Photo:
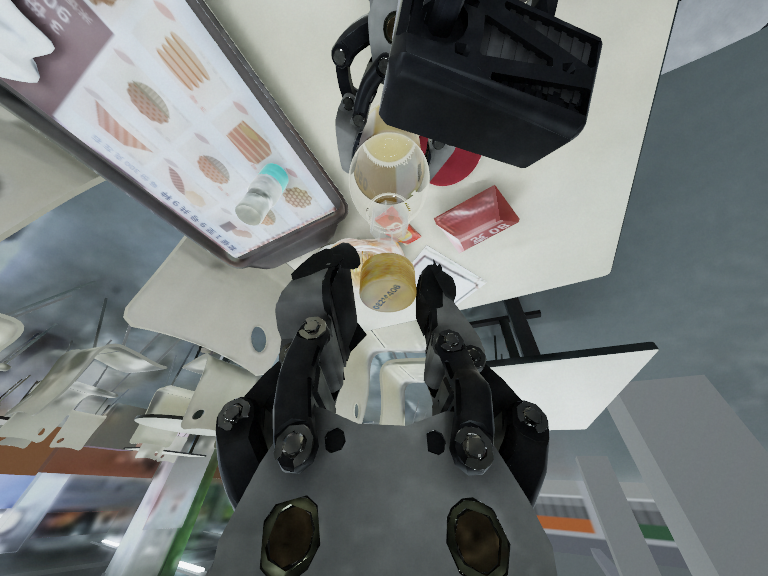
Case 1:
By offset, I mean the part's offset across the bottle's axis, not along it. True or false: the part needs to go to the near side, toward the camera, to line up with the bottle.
True
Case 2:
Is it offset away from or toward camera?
Away
